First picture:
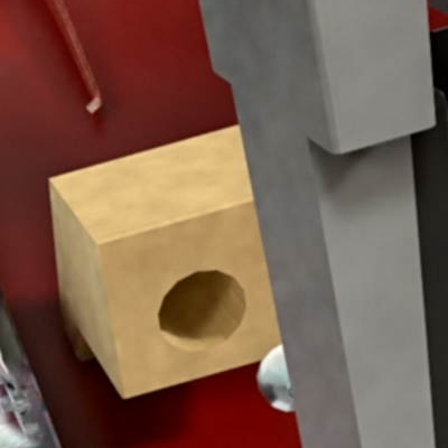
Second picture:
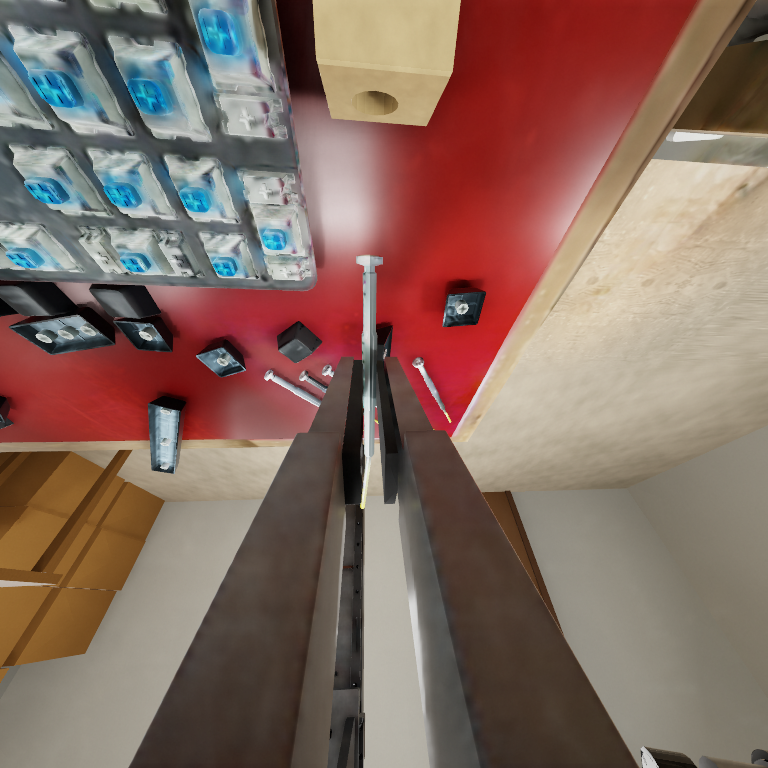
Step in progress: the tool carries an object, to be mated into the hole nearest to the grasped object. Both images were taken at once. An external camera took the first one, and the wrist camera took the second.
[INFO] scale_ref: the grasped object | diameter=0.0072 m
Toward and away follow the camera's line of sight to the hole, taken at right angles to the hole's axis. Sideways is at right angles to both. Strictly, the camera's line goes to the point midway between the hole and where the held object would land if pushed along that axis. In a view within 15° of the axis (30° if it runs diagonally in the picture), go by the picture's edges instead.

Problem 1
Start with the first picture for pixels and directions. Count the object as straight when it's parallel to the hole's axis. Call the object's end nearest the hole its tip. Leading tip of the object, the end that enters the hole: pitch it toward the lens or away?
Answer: Toward the lens
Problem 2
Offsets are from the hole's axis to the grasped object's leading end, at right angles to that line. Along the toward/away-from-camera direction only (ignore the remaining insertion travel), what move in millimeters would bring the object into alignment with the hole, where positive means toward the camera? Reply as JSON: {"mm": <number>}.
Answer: {"mm": -8.4}
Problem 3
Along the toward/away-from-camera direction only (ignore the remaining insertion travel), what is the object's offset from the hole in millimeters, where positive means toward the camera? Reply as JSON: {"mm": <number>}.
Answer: {"mm": 8.4}
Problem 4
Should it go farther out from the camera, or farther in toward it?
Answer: Farther out from the camera, 8.4 mm.
